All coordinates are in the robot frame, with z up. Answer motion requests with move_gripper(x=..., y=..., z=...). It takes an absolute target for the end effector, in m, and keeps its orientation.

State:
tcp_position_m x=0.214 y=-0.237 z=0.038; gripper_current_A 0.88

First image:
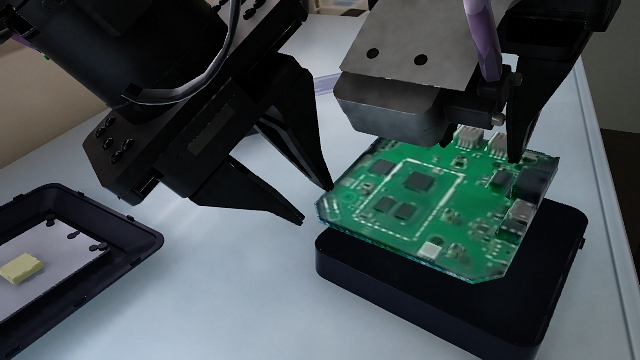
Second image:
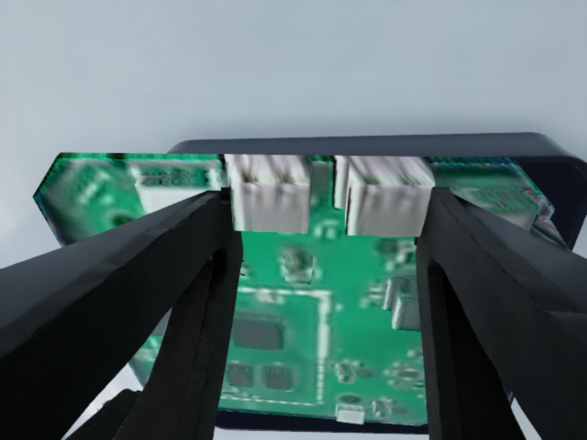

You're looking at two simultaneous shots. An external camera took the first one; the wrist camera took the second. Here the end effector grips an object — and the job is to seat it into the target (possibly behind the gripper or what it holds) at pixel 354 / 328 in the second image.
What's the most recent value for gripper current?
0.88 A
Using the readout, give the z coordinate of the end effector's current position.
0.038
